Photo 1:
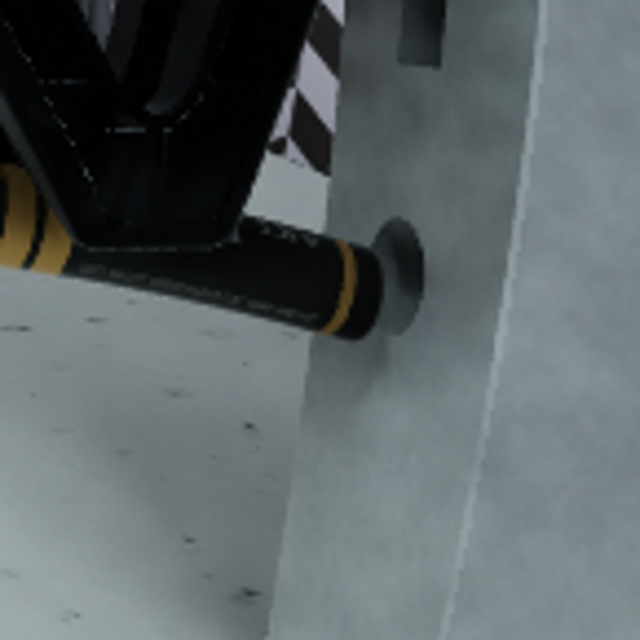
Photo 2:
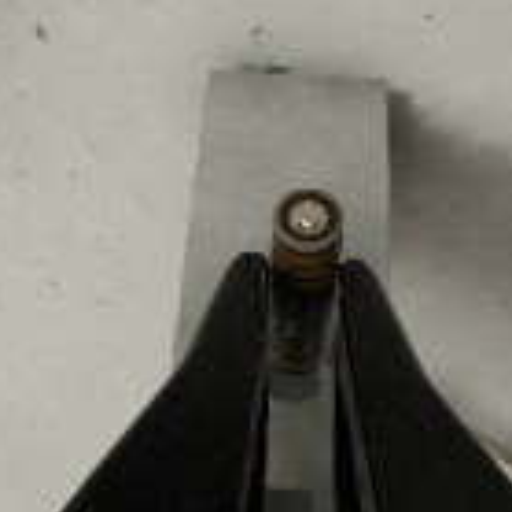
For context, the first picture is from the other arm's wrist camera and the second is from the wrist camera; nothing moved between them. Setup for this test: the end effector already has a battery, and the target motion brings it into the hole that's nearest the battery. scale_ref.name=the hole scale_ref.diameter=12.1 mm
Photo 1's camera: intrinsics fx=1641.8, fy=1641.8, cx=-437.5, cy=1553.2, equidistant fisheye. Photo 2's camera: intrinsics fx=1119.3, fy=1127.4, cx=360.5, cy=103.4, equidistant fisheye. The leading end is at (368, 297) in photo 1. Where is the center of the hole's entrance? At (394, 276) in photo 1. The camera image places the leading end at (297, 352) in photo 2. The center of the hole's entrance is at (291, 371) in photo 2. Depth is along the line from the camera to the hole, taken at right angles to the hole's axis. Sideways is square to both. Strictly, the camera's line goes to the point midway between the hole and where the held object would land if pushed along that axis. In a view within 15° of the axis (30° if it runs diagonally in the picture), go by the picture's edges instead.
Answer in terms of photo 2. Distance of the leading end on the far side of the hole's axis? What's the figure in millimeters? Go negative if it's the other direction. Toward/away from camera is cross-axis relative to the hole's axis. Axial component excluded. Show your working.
Photo 2: leading end at (297, 352), hole at (291, 371)
Photo 1: leading end at (368, 297), hole at (394, 276)
Let g be the gap along the axis, d the offset away from photo 2's camera, and s the offset to the right in photo 2
s ≈ 0.9 mm
In photo 2 it looks 3.3 mm out along the axis: 0.5 g + 0.87 d = 3.3
In photo 1 it looks 2.3 mm out along the axis: 0.89 g + 0.04 d + 0.45 s = 2.3
Solving: g = 2.0 mm, d = 2.6 mm
Final answer: 2.6
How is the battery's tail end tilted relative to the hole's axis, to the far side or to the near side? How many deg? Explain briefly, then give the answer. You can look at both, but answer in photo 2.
If it were straight, the battery would be seen about 31° from end-on
It's seen about 26° from end-on
Its tail end leans 31 - 26 = 5° to the near side, so its leading end points to the far side
Final answer: near side, 5°
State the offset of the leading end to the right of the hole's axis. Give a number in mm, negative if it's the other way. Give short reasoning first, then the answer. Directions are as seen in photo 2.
Leading end at (297, 352), hole at (291, 371)
Gap along the axis ≈ 2.0 mm
Pushed straight in, it lands at (297, 358)
Its miss has a component of 5.2 px right
Scale that way ≈ 5.86 px/mm
Offset = 5.2 / 5.86 = 0.9 mm
Final answer: 0.9
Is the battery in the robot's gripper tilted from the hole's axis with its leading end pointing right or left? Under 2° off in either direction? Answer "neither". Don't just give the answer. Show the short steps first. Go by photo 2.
Leading end at (297, 352)
30 mm back along its center line: (304, 263)
If it were straight, that would be at (302, 248)
The difference has a component of 2.8 px right
At about 6.77 px/mm, that's 2.8 / 6.77 = 0.4 mm
Its tail end leans asin(0.4 / 30) = 1° that way, so its leading end points left
Final answer: neither
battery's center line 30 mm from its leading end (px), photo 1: (66, 226)
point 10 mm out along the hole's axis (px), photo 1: (298, 258)
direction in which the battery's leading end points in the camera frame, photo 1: [1.00, 0.02, 0.03]
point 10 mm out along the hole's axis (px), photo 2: (292, 340)
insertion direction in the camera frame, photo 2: [-0.07, 0.69, 0.72]
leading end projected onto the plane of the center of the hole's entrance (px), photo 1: (386, 300)
